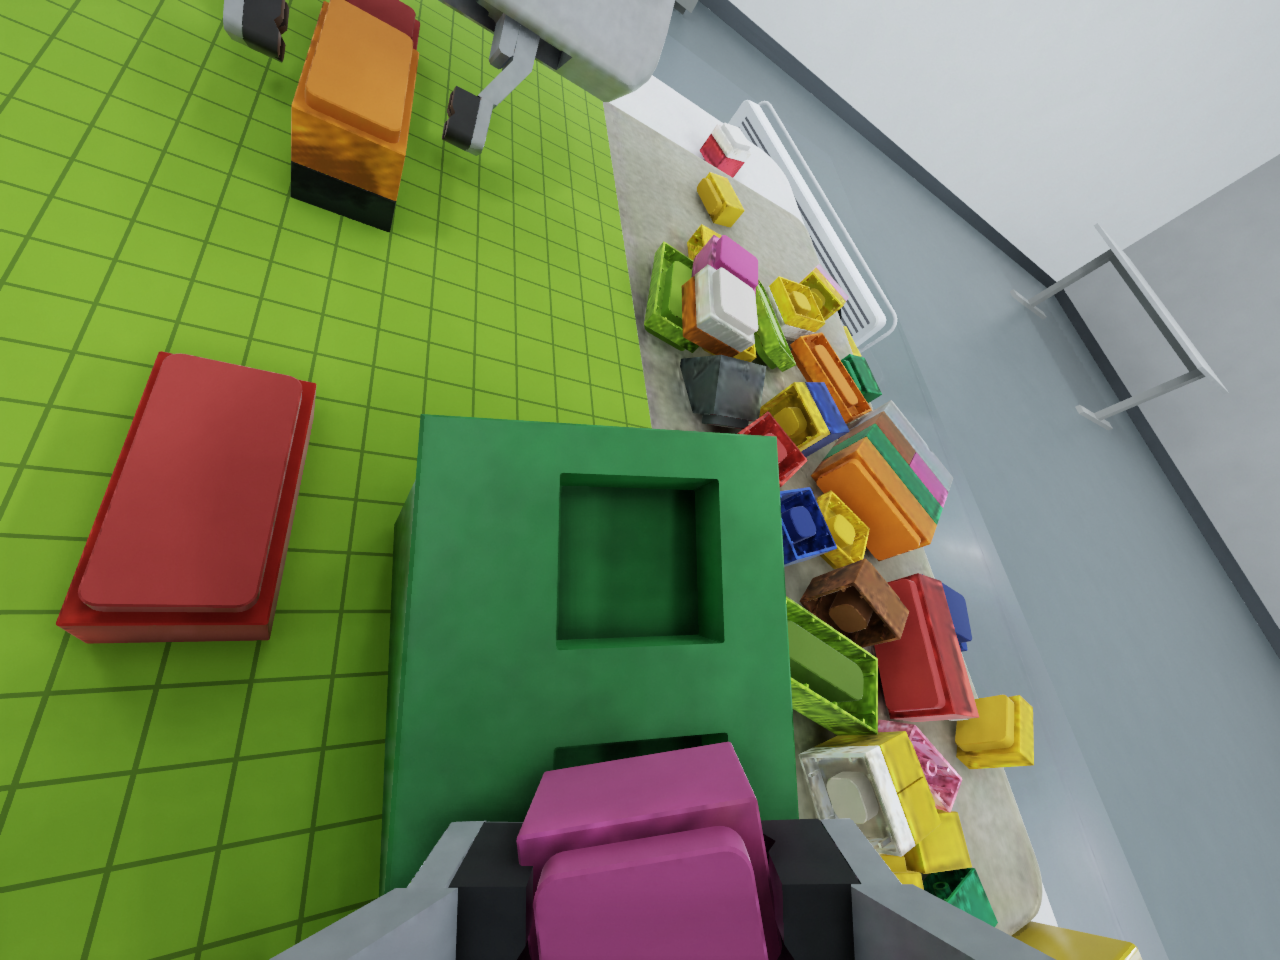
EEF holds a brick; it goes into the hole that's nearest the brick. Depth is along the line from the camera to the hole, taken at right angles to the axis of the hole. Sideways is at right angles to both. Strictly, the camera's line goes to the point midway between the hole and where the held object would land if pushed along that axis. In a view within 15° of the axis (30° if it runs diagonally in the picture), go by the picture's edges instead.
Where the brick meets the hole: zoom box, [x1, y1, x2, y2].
[460, 590, 830, 960]
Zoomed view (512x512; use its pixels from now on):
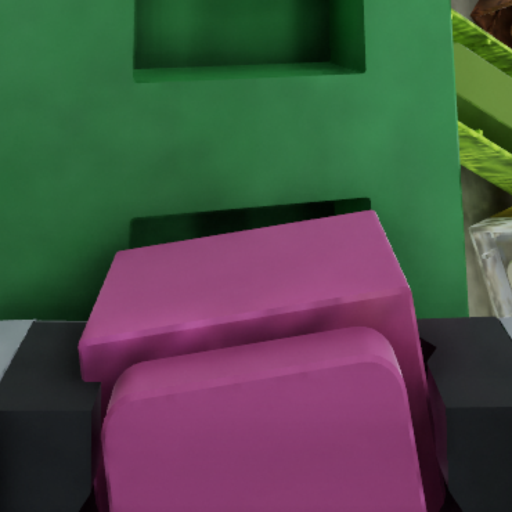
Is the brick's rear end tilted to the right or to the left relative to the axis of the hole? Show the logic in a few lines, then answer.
Leading end at [266, 370]
10 mm back along its center line: [268, 430]
If it were straight, that would be at [291, 421]
The difference has a component of 24.8 px to the left
At about 10.35 px/mm, that's 24.8 / 10.35 = 2.4 mm
Its rear end leans asin(2.4 / 10) = 14° that way, so its leading end points to the right
So: Left
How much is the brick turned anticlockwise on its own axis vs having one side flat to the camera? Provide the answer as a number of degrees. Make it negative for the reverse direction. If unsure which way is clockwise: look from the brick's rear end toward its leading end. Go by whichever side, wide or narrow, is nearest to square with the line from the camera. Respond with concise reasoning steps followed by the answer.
Across its leading end, its midline runs from [132, 392] to [398, 348]
Square to the camera, that would run from [131, 375] to [400, 364]
So it's rolled about 7° anticlockwise
So: 7
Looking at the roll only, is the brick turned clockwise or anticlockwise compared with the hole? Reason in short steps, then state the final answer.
Across its leading end, its midline runs from [132, 392] to [398, 348]
Matched to the hole, that would run from [131, 370] to [400, 370]
So it's rolled about 9° anticlockwise
So: Anticlockwise
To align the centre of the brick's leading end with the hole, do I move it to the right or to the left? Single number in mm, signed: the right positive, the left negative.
0.3
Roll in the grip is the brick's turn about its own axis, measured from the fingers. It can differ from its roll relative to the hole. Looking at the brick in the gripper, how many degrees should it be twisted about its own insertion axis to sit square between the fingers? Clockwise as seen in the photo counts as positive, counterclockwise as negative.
8°
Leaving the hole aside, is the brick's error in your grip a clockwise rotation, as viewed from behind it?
No
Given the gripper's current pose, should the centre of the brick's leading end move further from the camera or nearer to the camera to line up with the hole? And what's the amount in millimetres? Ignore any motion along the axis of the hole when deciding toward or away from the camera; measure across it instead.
0.3 mm further
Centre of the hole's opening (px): [256, 345]
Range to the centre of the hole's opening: 10.8 cm
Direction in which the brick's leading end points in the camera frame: [0.00, 0.12, 0.99]
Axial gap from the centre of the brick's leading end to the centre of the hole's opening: 6.0 mm
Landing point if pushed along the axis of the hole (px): [253, 344]
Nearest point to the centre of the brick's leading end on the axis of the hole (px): [268, 370]
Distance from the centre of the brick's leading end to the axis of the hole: 0.4 mm
